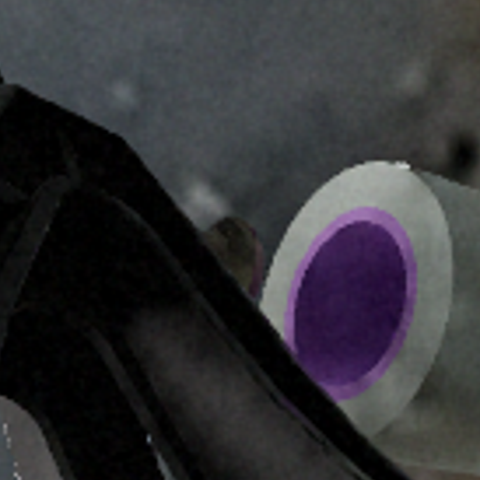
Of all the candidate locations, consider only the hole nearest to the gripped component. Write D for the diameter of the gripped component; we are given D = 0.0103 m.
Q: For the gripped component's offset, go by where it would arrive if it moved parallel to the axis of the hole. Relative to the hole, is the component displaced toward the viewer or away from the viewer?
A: Away from the viewer

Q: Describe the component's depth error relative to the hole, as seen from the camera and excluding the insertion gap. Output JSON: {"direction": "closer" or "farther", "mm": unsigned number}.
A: {"direction": "farther", "mm": 3.4}
